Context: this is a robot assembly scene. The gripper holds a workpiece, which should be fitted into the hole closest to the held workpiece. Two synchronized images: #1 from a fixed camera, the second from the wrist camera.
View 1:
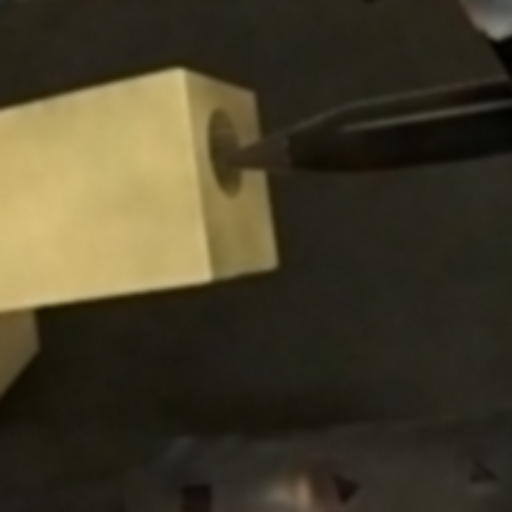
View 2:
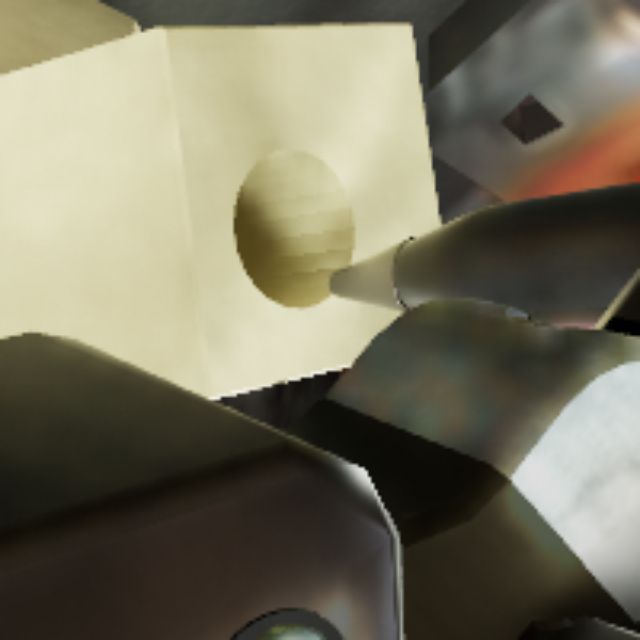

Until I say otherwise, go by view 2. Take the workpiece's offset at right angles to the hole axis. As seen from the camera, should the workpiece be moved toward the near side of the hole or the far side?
near
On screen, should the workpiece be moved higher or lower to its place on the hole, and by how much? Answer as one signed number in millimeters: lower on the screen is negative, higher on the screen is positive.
+5 mm
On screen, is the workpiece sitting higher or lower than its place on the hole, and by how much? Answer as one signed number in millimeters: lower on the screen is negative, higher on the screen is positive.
-5 mm
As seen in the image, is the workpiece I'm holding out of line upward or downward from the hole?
downward
